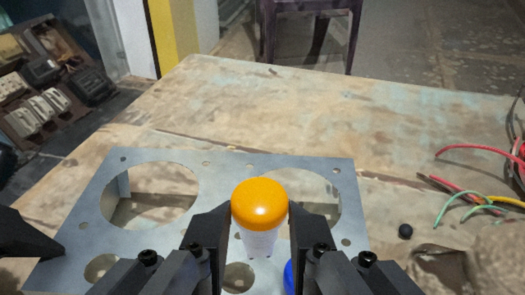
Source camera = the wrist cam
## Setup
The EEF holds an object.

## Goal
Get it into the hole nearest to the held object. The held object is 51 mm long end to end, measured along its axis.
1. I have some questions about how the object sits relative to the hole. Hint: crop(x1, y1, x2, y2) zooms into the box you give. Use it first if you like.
crop(170, 115, 350, 295)
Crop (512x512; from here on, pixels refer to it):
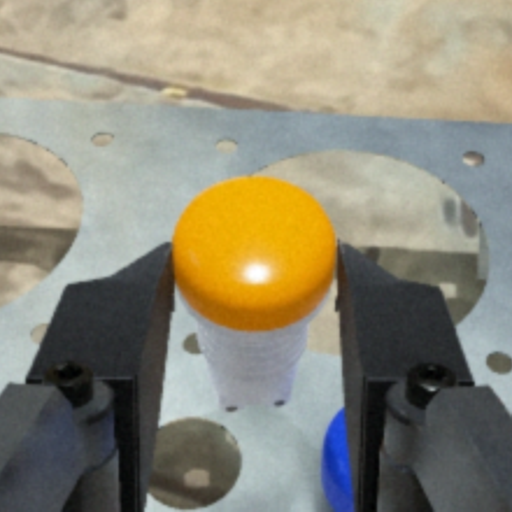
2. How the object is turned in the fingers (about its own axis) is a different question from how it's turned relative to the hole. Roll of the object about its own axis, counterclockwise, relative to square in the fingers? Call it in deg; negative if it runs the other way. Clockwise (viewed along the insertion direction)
+8
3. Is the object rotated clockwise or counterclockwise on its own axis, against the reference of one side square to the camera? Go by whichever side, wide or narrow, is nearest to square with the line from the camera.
Counterclockwise
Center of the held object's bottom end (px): (251,386)
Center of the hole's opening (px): (190,461)
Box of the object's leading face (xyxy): [213, 357, 290, 417]
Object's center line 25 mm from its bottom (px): (252,314)
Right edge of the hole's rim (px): (242,459)
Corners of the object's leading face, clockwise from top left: (213,365), (281,357), (290,409), (219,417)
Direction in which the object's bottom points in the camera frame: [-0.02, 0.71, 0.70]
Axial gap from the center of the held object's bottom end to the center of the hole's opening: 23.0 mm
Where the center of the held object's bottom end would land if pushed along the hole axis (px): (251,453)
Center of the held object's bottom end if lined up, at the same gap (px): (185,395)
